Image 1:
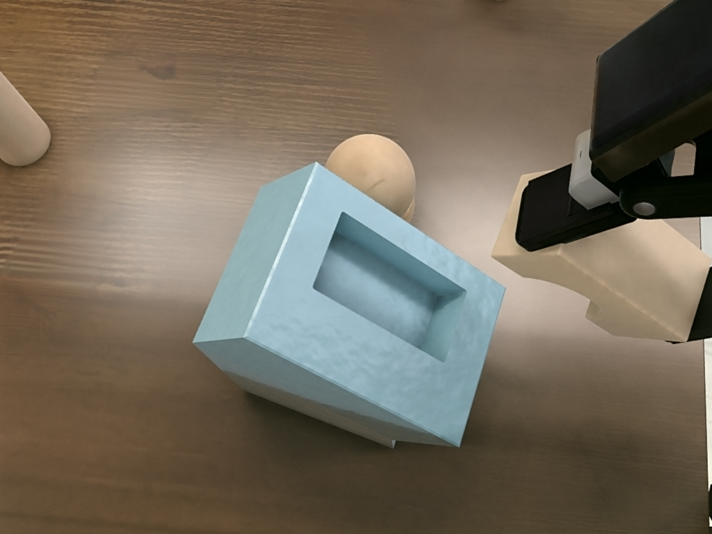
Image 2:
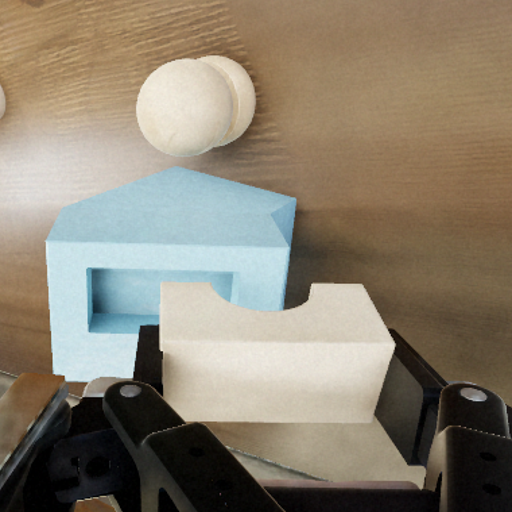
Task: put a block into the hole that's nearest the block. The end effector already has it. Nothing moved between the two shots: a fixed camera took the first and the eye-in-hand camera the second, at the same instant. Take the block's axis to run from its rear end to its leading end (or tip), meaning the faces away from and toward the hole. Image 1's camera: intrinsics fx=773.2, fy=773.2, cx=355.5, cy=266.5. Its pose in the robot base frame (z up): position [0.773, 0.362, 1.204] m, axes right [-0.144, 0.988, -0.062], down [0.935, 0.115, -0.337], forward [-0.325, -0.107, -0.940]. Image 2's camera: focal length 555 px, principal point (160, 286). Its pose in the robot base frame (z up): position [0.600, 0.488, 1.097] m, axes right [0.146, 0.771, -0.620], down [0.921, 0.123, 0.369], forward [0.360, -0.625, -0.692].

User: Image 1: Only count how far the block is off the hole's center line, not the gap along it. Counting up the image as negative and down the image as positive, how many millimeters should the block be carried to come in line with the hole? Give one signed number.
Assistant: +1 mm

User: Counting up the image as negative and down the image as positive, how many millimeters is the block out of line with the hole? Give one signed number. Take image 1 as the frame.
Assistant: -1 mm

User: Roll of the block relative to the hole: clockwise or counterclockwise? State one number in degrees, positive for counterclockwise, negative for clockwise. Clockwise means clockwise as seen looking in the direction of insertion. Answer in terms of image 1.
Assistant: 1

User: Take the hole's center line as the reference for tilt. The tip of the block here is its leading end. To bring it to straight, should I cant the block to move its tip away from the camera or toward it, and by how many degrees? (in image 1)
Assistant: Tip toward the camera, 4°

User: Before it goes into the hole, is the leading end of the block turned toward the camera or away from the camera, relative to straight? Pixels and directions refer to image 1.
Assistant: away

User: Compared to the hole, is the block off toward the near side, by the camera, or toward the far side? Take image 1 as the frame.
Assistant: Toward the far side, 35 mm.

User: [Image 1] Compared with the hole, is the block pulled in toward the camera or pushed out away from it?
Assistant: Pushed out

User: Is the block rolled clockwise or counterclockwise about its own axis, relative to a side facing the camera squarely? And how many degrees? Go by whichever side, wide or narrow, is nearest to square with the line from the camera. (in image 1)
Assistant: 28° clockwise

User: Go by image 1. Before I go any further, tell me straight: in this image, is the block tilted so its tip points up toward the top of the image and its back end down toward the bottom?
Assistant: Yes

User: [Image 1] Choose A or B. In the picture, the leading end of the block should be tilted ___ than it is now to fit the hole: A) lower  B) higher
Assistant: A
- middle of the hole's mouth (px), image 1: (394, 289)
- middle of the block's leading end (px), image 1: (568, 258)
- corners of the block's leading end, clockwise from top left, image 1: (520, 174), (638, 260), (613, 336), (488, 256)
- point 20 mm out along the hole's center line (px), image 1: (430, 283)
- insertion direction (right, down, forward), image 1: [-0.55, 0.12, 0.82]
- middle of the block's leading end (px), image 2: (256, 320)
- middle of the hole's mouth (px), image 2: (162, 303)
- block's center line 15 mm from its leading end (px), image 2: (263, 351)
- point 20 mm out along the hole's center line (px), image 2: (162, 327)
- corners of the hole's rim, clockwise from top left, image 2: (86, 267), (240, 271), (233, 336), (87, 332)
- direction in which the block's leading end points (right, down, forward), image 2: [0.00, -0.55, 0.84]
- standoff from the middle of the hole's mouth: 50 mm
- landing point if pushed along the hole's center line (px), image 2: (236, 258)
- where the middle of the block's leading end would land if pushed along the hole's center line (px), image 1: (467, 275)
